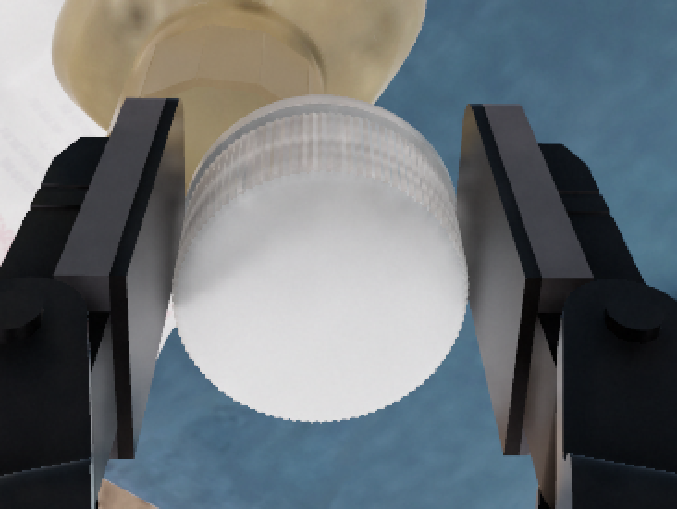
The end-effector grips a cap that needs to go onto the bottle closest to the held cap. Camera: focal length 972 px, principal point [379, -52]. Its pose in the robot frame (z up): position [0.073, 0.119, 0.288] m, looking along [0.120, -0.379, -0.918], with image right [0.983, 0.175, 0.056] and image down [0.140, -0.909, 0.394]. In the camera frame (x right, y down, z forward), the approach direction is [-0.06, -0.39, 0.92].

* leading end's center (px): [320, 219]
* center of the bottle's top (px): [215, 175]
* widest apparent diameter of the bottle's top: 227 px
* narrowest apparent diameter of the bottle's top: 186 px
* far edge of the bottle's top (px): [210, 265]
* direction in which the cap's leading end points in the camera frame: [-0.06, -0.27, 0.96]
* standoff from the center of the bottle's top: 5 mm
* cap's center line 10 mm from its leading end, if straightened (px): [320, 269]
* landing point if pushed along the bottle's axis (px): [320, 195]
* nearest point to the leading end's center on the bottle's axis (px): [211, 199]
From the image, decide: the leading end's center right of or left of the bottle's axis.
right
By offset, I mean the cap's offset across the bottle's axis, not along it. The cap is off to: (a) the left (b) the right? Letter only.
b
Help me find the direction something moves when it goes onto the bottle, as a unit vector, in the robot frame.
[0.00, 0.00, -1.00]
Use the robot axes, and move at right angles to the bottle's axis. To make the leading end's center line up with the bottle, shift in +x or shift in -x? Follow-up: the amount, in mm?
15 mm -x
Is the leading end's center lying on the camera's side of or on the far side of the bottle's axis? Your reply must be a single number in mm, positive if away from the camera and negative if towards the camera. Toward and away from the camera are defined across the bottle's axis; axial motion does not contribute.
+2
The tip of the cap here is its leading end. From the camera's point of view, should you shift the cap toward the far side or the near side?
The near side
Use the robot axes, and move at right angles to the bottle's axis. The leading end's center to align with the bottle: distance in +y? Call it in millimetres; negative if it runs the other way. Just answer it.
+1
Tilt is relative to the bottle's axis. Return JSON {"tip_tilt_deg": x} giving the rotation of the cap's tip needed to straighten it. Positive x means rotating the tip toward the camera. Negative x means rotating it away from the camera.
{"tip_tilt_deg": 7.7}
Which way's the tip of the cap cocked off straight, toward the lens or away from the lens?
Away
